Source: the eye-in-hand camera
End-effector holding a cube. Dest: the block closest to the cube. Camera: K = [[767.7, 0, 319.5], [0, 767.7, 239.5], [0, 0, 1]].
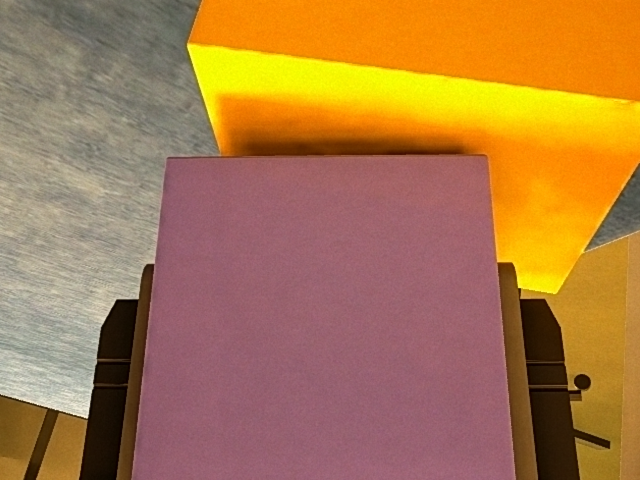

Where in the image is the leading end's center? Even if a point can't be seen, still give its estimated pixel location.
[329, 222]
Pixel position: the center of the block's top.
[406, 194]
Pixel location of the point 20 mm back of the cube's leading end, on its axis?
[328, 327]
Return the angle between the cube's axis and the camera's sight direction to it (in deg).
65 degrees
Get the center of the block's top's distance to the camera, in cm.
14.1 cm
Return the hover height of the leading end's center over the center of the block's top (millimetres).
6.8 mm
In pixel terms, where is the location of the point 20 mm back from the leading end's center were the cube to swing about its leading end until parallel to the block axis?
[307, 324]
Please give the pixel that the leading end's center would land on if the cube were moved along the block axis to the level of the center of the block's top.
[336, 190]
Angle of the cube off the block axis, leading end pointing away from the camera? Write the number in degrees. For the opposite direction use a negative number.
-1
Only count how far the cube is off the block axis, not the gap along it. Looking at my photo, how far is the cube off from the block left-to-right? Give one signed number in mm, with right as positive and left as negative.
-12.8 mm
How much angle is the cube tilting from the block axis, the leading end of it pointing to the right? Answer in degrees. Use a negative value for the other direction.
-11
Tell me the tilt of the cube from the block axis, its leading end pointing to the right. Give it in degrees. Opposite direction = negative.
-11
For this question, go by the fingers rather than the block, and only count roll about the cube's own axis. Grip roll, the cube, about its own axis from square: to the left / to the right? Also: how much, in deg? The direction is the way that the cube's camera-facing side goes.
right, 1 degree
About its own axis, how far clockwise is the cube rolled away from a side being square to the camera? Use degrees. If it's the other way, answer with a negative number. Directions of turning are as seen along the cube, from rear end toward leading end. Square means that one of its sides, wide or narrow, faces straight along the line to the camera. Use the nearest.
-2
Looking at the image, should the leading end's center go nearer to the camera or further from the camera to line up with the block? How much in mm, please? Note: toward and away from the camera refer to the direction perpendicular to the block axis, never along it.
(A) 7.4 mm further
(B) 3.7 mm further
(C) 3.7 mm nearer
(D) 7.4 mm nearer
C
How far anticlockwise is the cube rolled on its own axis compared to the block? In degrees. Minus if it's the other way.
-1
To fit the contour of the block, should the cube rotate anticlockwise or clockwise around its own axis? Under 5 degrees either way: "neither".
neither
